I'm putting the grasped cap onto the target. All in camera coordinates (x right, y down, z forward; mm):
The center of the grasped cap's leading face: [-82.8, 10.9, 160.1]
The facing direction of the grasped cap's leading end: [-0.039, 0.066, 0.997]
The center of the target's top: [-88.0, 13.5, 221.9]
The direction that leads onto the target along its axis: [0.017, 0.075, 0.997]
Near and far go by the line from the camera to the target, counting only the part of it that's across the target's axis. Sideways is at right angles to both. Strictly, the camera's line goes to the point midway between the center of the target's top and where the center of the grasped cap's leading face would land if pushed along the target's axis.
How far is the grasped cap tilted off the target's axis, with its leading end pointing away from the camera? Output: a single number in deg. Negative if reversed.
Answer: 3
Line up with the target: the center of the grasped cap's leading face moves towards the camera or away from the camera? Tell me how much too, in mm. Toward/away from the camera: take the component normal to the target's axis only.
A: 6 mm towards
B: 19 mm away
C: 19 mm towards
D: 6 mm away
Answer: D
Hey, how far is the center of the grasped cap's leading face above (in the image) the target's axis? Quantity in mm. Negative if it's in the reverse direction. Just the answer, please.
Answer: -2
